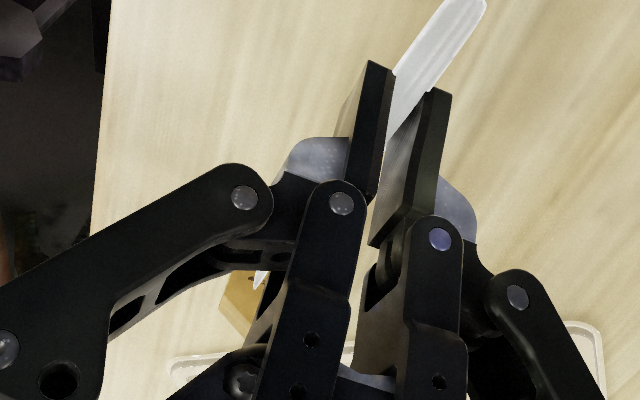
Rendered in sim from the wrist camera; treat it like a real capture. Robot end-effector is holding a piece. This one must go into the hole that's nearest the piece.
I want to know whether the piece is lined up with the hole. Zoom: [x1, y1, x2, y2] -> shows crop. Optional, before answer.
[230, 240, 330, 340]
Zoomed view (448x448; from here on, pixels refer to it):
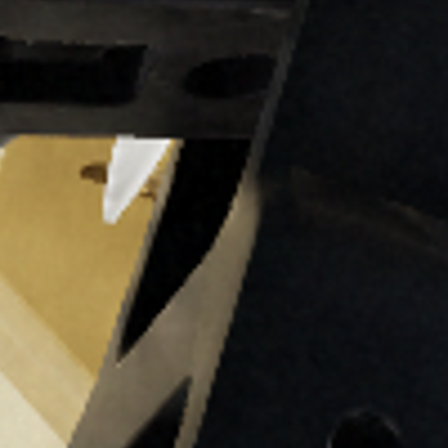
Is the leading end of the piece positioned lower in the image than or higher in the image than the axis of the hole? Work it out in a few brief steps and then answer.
Leading end at [198, 247], hole at [206, 198]
Gap along the axis ≈ 3.3 mm
Pushed straight in, it lands at [193, 253]
Its miss has a component of 55.5 px down in the image
Scale that way ≈ 10.94 px/mm
Offset = 55.5 / 10.94 = 5.1 mm
Answer: Lower
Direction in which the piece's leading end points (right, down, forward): [-0.30, 0.49, 0.82]
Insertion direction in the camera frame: [-0.20, 0.30, 0.93]
